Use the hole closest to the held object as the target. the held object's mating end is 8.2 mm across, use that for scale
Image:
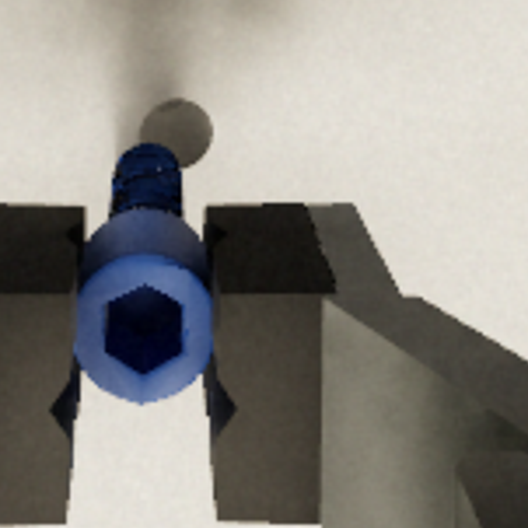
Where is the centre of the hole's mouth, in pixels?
[176, 135]
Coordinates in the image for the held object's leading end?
[147, 175]
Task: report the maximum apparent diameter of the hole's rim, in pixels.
75 px
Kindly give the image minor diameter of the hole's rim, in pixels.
67 px
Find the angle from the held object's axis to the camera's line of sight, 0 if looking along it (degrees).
24.5°
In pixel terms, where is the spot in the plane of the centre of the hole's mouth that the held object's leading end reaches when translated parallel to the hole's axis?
[145, 165]
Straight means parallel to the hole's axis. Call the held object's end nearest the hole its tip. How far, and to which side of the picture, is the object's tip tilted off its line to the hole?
5.5° to the right
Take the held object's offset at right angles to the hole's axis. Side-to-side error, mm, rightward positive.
-4.5 mm
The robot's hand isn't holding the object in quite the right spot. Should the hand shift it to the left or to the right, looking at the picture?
It should shift it to the right.
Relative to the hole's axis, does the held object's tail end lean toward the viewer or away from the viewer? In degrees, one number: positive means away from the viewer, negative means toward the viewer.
-9.3
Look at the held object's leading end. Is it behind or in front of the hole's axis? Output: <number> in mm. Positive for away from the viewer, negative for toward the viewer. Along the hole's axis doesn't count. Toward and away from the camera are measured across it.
2.6
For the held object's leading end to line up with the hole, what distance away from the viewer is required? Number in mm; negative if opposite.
-2.6
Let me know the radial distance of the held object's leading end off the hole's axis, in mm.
5.2 mm
